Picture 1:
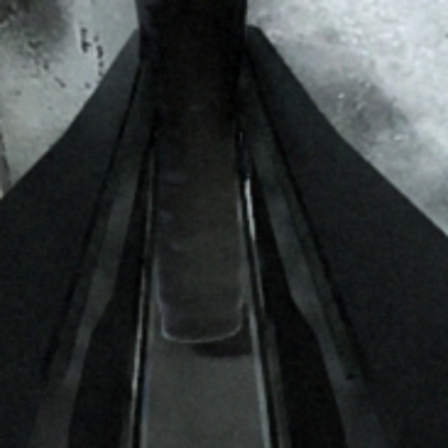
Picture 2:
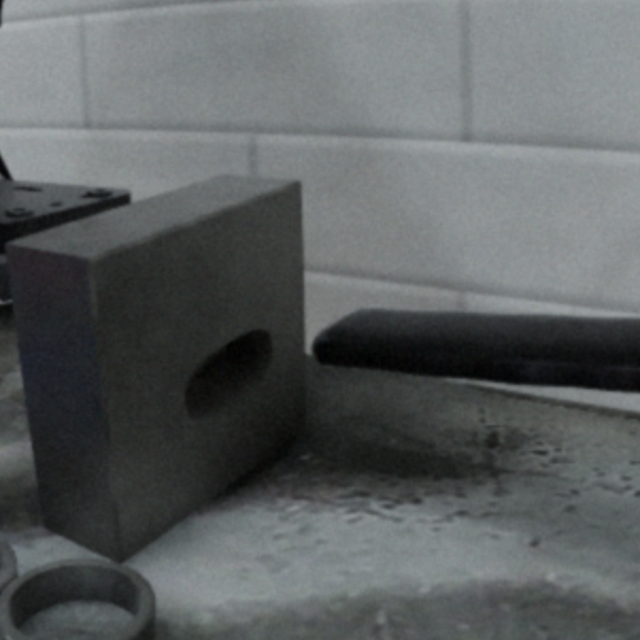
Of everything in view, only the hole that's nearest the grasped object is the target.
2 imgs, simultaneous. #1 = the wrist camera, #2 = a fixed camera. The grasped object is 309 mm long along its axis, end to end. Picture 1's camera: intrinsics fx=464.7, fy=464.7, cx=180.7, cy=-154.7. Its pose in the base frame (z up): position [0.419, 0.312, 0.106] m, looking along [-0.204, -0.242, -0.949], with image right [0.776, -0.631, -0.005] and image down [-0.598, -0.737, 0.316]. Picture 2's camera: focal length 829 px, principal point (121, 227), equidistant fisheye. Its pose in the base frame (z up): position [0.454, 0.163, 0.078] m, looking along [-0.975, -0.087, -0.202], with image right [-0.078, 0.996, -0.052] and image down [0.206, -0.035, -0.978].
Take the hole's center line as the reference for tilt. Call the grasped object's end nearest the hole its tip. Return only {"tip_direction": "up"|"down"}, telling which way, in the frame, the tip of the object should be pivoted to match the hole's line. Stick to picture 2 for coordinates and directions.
{"tip_direction": "up"}
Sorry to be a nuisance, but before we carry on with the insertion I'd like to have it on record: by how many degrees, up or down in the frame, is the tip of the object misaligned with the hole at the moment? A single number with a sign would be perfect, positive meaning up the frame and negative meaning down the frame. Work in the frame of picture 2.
-6°
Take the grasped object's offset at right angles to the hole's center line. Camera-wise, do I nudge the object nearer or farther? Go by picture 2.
nearer
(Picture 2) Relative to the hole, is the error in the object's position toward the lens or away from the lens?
Away from the lens
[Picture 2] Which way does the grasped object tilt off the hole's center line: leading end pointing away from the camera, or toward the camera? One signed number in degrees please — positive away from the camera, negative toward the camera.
1
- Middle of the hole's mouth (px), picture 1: (231, 329)
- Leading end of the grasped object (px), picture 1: (201, 329)
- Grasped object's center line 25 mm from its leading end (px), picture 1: (200, 279)
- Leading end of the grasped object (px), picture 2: (331, 334)
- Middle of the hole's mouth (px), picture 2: (231, 372)
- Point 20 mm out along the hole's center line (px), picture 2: (332, 397)
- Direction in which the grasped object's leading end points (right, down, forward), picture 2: [-0.74, 0.00, 0.68]
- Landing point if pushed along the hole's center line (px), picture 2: (259, 319)
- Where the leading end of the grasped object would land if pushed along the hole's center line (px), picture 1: (201, 363)
